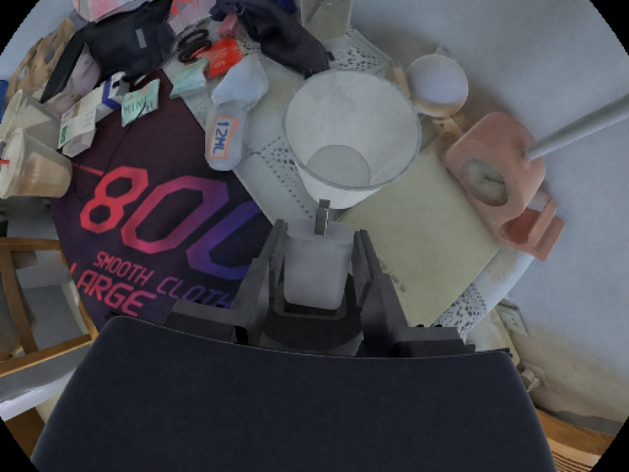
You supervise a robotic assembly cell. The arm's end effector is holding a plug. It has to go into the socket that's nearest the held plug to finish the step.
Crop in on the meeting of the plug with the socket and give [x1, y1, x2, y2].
[230, 140, 430, 340]
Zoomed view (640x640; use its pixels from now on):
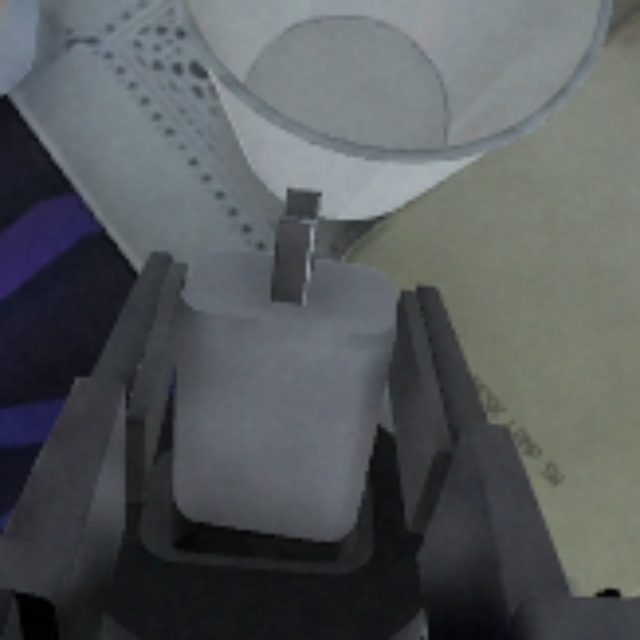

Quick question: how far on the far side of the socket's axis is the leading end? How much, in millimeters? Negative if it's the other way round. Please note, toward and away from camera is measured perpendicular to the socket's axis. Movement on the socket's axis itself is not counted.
-2

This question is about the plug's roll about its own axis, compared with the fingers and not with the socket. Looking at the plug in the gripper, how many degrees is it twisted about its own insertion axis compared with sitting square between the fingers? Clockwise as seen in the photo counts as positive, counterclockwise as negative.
6°

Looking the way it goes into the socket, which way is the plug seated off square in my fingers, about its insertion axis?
Clockwise

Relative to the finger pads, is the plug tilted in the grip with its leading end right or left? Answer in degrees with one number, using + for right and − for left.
2

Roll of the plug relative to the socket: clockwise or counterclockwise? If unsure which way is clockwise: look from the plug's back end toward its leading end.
clockwise

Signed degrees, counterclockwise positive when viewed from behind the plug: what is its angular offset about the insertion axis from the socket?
-5

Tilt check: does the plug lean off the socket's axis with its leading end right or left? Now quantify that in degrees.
1 degree left

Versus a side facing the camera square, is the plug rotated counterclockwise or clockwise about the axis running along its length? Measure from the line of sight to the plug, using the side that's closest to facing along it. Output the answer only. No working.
clockwise

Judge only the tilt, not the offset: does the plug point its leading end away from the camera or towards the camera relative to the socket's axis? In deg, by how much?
1 degree towards

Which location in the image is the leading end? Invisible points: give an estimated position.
(268, 494)

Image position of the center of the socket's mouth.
(259, 506)

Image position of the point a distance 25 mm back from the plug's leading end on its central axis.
(278, 407)

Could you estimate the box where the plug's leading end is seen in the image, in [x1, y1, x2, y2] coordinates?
[177, 448, 354, 544]

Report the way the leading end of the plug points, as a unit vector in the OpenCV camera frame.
[-0.08, 0.85, 0.52]

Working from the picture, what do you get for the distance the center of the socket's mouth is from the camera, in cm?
18.5 cm

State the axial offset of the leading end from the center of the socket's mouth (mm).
6

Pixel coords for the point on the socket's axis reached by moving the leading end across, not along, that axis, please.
(260, 487)

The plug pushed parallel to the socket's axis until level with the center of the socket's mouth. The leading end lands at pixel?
(266, 512)
